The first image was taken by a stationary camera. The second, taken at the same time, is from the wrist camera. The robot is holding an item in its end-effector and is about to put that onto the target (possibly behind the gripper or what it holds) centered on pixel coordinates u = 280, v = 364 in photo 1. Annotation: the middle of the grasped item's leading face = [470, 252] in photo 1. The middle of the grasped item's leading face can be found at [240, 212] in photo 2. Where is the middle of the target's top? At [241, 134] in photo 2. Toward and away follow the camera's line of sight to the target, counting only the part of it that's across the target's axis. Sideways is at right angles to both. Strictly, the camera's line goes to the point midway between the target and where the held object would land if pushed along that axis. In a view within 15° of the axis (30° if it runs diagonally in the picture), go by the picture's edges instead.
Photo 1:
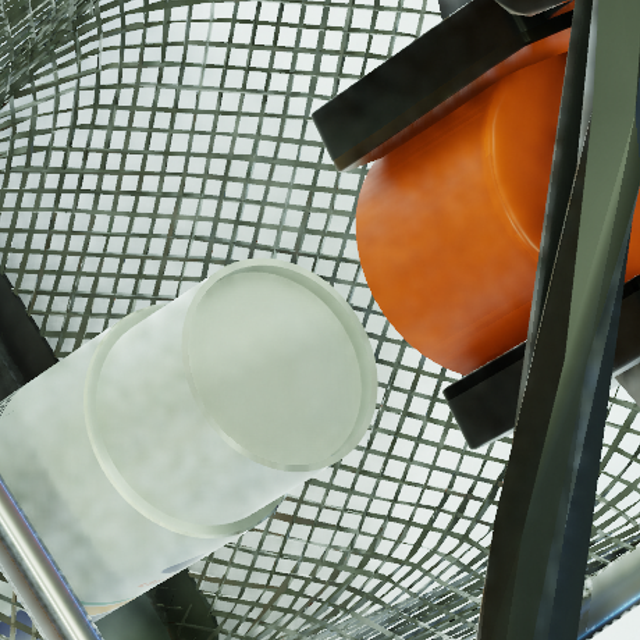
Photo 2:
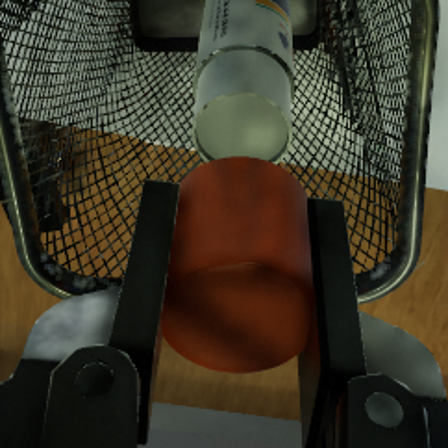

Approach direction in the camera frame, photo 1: [-0.49, 0.32, 0.81]
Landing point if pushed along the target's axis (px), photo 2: [244, 117]
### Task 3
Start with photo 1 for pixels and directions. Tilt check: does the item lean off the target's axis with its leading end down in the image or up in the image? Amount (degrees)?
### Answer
Up, 0.3°
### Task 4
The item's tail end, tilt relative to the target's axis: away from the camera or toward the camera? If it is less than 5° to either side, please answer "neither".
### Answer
neither
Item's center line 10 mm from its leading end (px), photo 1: [522, 220]
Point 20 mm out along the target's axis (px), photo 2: [239, 192]
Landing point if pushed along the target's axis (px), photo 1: [316, 349]
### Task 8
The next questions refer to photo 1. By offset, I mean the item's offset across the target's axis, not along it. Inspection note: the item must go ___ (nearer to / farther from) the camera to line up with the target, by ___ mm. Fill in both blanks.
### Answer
Nearer to, 5.0 mm
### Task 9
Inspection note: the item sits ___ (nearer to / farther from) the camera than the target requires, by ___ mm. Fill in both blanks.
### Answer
Farther from, 5.0 mm
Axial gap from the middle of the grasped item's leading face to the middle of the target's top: 31.5 mm
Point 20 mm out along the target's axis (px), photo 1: [376, 303]
